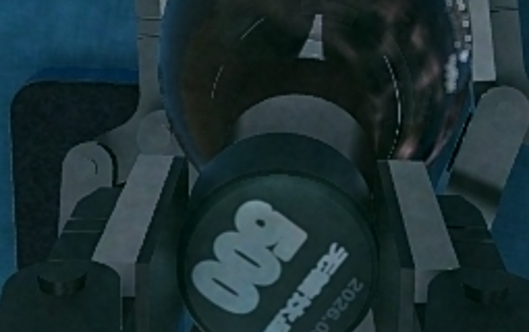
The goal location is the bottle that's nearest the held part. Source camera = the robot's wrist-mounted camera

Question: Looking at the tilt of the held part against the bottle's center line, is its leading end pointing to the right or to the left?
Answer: left
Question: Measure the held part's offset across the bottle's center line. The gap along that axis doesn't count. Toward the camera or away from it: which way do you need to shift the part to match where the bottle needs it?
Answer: Toward
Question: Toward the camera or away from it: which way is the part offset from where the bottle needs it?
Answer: Away
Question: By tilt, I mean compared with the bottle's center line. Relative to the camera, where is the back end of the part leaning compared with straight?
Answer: Toward the camera
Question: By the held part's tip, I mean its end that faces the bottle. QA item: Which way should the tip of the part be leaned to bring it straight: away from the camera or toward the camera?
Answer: The tip should be leaned 4° toward the camera.
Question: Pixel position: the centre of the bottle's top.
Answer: x=297, y=167
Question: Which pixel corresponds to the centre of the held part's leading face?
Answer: x=280, y=221
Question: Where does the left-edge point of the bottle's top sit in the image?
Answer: x=220, y=154
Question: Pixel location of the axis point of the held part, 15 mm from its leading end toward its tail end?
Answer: x=278, y=268
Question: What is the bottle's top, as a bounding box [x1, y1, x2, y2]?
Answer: [219, 94, 375, 237]
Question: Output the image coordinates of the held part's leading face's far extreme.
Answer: x=266, y=306
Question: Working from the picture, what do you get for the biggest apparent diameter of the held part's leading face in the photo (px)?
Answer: 188 px
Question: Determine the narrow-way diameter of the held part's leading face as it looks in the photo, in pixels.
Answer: 175 px
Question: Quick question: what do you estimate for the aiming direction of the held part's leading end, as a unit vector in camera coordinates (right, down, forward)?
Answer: [-0.01, -0.19, 0.98]
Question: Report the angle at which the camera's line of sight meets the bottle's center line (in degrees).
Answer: 25°
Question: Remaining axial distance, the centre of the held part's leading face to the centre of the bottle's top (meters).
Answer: 0.008 m
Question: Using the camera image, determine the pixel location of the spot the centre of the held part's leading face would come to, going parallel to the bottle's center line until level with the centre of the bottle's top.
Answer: x=284, y=195
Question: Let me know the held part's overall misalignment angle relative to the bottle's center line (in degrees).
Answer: 5°
